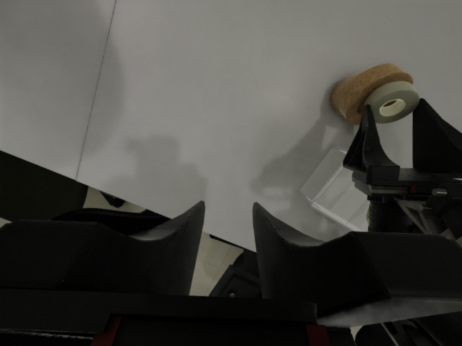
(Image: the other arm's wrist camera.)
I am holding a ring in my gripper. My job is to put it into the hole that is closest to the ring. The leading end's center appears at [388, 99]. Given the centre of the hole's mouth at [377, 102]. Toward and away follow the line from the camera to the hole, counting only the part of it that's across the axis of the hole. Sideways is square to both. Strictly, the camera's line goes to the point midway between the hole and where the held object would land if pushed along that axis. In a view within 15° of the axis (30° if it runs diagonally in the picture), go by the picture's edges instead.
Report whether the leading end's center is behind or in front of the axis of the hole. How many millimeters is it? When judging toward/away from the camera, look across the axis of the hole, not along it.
in front, 8 mm
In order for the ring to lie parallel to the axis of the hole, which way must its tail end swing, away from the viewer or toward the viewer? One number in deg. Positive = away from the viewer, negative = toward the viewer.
14
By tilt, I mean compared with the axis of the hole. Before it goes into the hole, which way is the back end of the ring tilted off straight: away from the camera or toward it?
The back end is tilted 14° toward the camera.
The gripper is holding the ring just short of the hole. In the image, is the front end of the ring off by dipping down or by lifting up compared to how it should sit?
up
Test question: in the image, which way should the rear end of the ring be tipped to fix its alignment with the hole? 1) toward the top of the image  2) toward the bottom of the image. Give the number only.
1
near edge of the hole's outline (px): [368, 94]
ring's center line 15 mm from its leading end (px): [391, 106]
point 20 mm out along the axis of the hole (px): [386, 111]
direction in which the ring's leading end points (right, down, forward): [0.21, -0.82, 0.54]
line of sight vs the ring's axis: 41°
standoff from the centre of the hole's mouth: 12 mm
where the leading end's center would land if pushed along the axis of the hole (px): [382, 93]
